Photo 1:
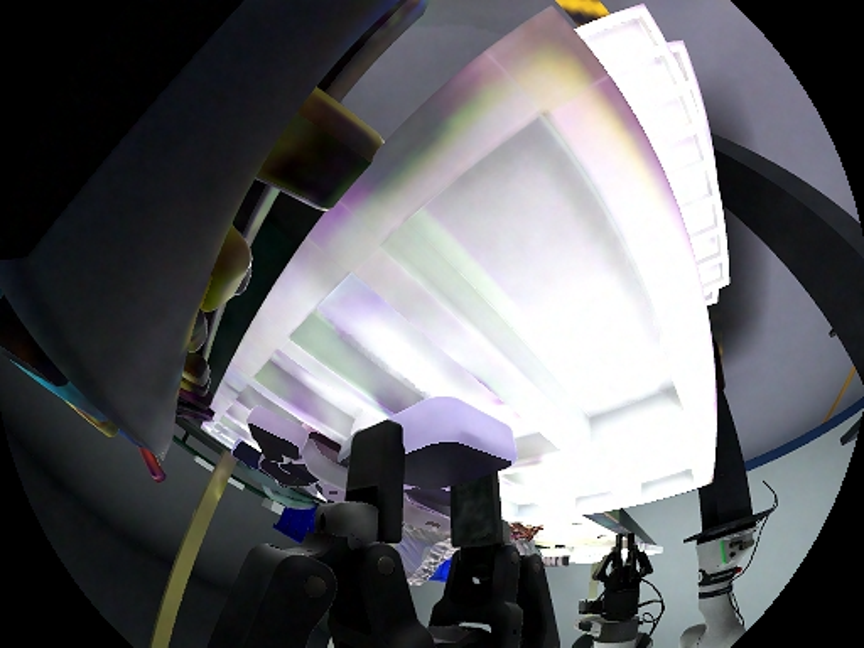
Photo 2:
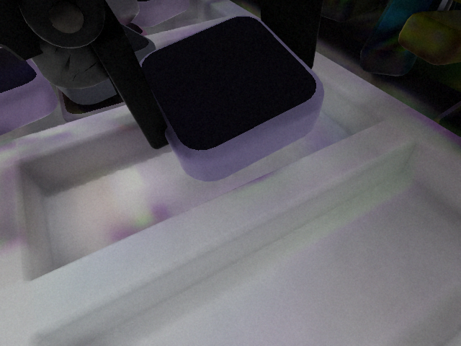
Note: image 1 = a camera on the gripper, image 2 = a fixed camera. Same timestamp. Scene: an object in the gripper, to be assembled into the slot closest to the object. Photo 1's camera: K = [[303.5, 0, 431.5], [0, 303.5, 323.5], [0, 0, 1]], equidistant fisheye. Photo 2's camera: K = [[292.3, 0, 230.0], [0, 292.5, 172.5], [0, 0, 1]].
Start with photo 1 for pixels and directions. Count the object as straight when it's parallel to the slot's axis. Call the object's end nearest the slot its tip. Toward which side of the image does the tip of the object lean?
Left
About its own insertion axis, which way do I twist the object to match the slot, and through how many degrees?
Counterclockwise, through 2.0 degrees.
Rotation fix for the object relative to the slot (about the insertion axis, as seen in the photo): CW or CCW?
CCW
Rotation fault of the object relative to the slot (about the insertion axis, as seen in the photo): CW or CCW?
CW
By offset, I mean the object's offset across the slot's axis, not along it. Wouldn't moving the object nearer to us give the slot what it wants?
No
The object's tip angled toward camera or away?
away
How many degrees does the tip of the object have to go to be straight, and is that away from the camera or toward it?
1.9°, toward the camera
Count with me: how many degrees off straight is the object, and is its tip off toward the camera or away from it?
1.9 degrees, away from the camera.
